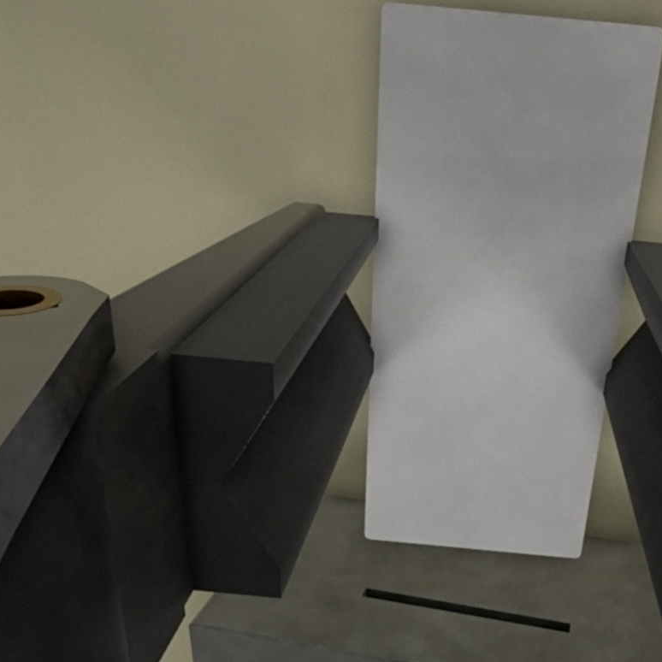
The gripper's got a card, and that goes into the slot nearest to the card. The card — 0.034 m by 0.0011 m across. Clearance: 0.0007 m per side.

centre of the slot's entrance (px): (465, 609)
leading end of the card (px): (472, 546)
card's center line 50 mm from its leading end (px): (503, 223)
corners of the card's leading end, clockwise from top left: (365, 535), (579, 554), (580, 558), (364, 538)
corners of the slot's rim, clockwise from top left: (366, 587), (570, 623), (569, 633), (361, 596)
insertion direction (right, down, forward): [-0.07, 0.89, 0.45]
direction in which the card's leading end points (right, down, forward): [-0.08, 0.91, 0.40]
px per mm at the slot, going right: 6.0
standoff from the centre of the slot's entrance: 14 mm
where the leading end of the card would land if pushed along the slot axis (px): (466, 616)
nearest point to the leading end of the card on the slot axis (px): (470, 540)
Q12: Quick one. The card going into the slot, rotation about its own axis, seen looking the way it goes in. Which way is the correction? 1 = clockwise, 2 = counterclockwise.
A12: 1
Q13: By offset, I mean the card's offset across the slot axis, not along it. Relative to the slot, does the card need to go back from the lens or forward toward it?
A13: Back from the lens, 2 mm.
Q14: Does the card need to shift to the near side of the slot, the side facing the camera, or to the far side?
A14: far
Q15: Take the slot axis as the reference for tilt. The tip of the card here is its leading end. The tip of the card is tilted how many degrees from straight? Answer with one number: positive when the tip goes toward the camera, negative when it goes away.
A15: +3°
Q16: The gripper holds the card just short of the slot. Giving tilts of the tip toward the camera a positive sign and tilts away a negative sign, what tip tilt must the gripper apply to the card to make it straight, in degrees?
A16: -3°
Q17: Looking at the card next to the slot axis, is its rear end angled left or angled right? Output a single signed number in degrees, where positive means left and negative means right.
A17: -1
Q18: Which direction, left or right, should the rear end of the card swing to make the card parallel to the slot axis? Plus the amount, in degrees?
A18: left, 1 degree
